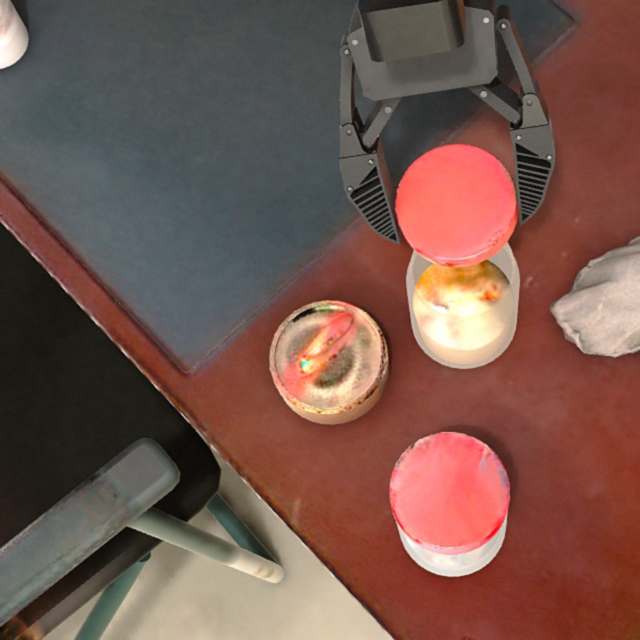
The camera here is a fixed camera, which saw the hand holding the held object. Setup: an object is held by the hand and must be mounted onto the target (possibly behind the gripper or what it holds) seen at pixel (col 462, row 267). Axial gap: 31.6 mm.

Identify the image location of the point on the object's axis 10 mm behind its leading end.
(456,204)

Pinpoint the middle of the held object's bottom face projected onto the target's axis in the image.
(461,248)

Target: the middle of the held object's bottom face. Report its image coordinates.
(458,208)

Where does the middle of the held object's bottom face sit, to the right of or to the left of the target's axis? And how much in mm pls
1 mm left

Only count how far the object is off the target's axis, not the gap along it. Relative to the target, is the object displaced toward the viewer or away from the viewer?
Away from the viewer

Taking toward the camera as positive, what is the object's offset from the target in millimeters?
-26 mm

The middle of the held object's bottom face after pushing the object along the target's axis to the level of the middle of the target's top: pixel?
(458,228)

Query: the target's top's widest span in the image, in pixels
105

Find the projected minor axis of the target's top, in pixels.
97

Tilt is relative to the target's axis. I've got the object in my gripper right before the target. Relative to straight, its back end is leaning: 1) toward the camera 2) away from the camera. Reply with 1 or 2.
1

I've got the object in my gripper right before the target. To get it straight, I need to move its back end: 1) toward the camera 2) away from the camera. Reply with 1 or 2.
2

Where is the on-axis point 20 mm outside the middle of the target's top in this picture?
(461,255)
